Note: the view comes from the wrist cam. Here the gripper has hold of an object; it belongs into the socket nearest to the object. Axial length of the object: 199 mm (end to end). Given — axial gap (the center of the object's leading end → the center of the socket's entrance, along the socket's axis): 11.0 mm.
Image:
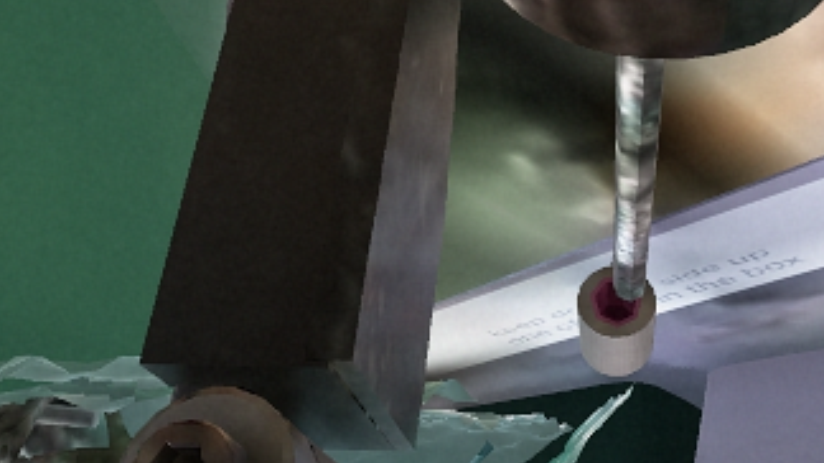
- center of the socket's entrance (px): (616, 300)
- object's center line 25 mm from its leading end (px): (632, 224)
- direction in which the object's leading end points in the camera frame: [0.04, 0.56, 0.83]
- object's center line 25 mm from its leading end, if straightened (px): (631, 226)

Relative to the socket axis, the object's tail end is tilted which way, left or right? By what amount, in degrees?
0.7 degrees right

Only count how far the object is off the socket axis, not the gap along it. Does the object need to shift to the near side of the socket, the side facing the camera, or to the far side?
far

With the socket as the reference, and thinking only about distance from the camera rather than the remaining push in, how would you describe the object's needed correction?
Further from the camera
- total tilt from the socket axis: 1.0 degrees
